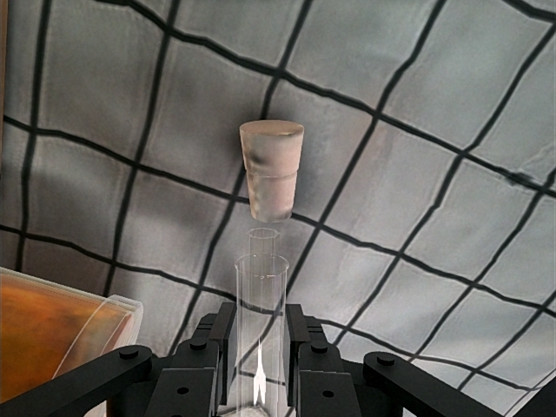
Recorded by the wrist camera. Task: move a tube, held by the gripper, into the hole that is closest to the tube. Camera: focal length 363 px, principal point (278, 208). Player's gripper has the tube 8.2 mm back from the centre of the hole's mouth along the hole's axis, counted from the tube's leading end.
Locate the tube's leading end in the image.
(262, 233)

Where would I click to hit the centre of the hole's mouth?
(271, 213)

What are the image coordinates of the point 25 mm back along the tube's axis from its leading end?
(261, 292)

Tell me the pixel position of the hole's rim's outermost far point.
(271, 206)

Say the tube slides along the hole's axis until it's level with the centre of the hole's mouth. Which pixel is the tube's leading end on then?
(262, 213)

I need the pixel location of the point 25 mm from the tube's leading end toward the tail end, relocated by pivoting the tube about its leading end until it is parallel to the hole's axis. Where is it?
(263, 286)

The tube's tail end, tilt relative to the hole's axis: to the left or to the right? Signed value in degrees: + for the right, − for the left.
-2

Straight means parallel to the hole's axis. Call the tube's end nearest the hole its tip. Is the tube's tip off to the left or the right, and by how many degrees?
The right, 2°

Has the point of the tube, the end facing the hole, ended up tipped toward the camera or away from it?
Away from it

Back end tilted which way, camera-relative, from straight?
Toward the camera.

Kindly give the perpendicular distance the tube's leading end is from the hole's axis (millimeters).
3.3
